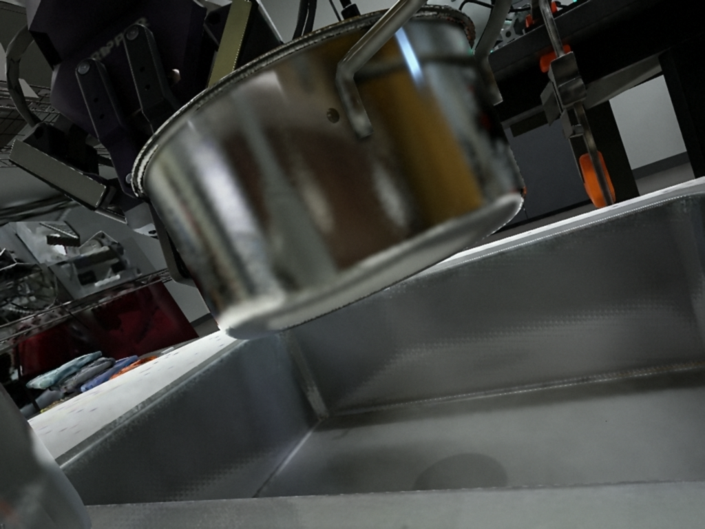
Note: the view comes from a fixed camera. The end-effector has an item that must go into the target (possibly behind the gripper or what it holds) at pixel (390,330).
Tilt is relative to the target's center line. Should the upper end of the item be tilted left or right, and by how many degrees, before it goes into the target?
Right, 3 degrees
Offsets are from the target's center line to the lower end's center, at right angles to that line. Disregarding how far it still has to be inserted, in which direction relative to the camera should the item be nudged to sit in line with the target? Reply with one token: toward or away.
toward
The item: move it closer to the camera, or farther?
Closer
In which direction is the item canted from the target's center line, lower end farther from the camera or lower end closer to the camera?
closer
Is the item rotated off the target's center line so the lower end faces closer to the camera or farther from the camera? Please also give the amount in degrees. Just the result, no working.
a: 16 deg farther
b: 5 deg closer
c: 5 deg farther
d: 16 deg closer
b
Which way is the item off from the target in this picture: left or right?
right
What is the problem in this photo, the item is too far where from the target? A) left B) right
B
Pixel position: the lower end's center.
(379,279)
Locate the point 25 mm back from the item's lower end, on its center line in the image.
(350,218)
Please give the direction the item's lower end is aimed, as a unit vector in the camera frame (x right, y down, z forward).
[0.42, 0.91, 0.01]
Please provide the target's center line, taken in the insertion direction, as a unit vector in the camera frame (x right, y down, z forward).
[0.38, 0.92, 0.11]
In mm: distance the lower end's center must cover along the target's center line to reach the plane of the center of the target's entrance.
17.1 mm
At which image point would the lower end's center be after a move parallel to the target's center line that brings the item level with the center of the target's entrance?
(395,320)
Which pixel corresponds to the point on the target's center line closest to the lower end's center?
(372,287)
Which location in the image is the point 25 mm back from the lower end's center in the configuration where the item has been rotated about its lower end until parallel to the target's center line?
(353,217)
